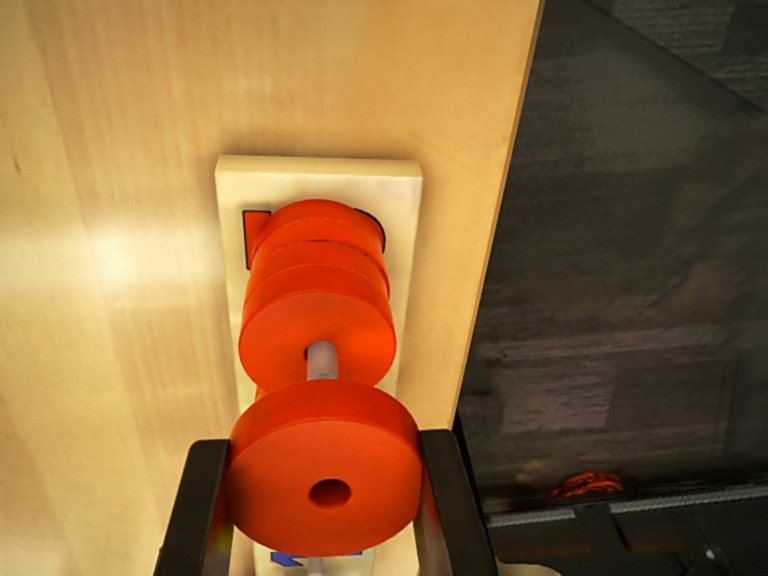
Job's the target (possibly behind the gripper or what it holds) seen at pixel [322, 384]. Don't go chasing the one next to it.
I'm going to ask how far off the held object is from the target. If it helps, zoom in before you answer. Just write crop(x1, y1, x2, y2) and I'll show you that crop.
crop(140, 256, 460, 576)
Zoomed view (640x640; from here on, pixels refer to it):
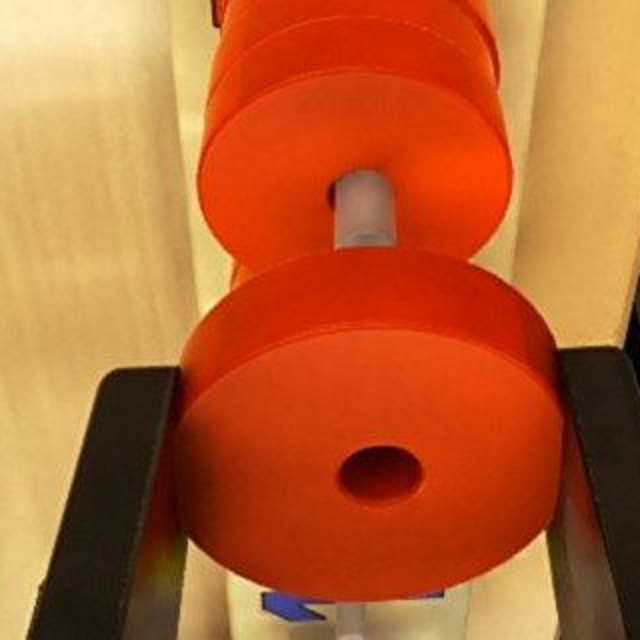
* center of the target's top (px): (365, 256)
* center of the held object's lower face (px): (371, 390)
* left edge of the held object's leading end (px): (176, 399)
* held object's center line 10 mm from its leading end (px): (372, 474)
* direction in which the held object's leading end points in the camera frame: [-0.09, -0.52, 0.85]
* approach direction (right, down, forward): [-0.10, -0.60, 0.79]
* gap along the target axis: 19.7 mm
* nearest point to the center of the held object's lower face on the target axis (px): (369, 404)
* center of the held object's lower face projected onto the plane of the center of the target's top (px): (368, 243)
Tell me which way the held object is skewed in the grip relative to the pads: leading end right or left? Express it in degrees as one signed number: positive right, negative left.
0
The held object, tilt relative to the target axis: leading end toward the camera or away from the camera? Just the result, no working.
away
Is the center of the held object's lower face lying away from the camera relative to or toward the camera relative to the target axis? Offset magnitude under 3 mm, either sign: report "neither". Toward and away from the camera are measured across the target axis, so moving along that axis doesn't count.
neither
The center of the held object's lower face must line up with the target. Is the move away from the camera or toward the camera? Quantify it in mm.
away, 2.1 mm
